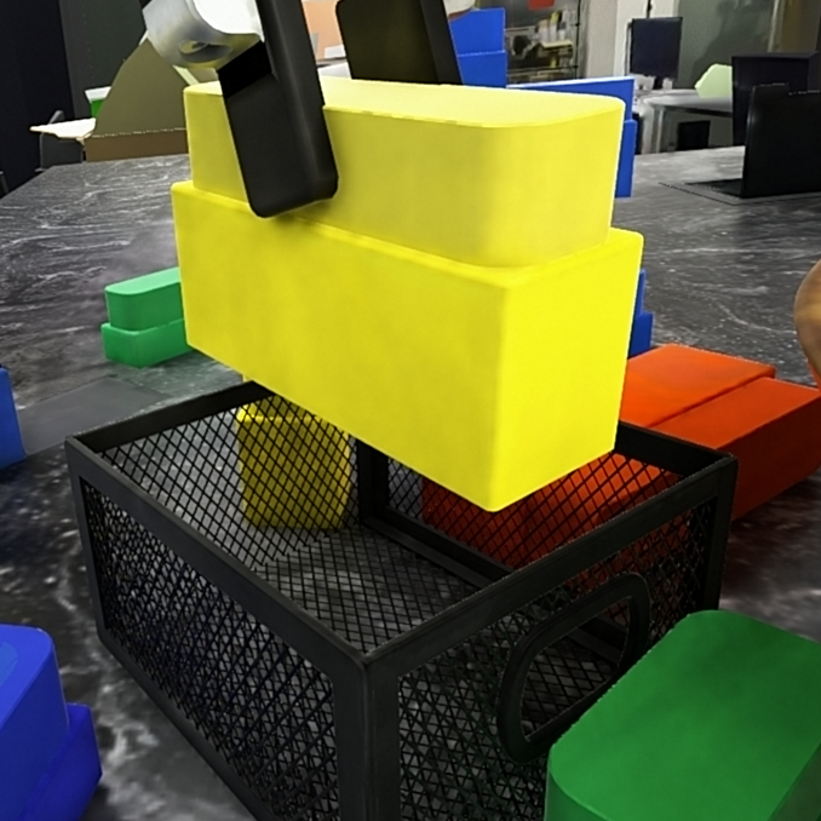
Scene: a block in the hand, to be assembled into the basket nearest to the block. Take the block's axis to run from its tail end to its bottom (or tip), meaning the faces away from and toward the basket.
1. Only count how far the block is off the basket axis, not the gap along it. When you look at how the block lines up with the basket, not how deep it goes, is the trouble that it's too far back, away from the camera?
No

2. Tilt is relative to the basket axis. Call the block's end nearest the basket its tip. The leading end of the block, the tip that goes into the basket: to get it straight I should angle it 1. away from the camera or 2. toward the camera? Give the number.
2
